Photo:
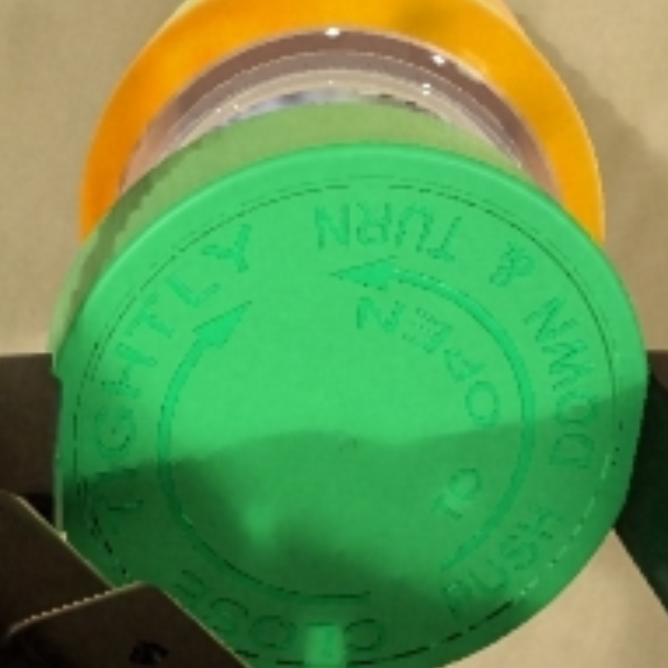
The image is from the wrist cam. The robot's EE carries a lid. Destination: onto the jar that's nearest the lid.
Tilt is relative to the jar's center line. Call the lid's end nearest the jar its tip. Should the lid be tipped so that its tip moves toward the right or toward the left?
Its tip should move toward the right.
